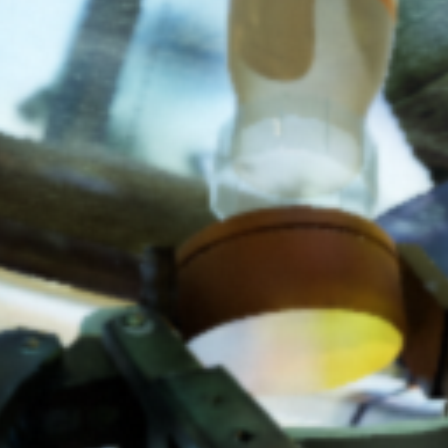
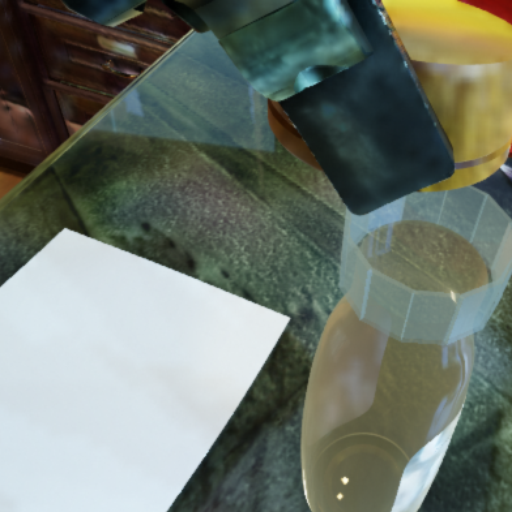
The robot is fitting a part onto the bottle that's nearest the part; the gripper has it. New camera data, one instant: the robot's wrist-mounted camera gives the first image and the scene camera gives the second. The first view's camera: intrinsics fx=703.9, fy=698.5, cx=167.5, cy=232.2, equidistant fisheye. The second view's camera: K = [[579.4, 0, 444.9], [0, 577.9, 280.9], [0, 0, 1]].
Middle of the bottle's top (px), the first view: [292, 203]
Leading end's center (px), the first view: [282, 268]
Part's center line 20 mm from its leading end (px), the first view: [290, 344]
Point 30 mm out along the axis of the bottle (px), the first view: [284, 297]
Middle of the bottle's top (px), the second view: [433, 228]
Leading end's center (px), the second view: [391, 129]
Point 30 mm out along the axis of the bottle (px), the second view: [458, 135]
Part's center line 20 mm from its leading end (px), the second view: [403, 35]
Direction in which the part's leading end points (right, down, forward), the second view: [-0.17, 0.77, 0.62]
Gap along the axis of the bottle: 30.5 mm
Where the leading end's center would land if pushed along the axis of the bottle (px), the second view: [375, 227]
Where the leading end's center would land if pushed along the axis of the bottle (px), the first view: [291, 168]

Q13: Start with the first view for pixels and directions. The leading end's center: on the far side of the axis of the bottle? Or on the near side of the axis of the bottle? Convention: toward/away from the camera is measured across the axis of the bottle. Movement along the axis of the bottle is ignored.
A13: Near side

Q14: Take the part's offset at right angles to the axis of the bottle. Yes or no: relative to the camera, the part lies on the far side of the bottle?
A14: No
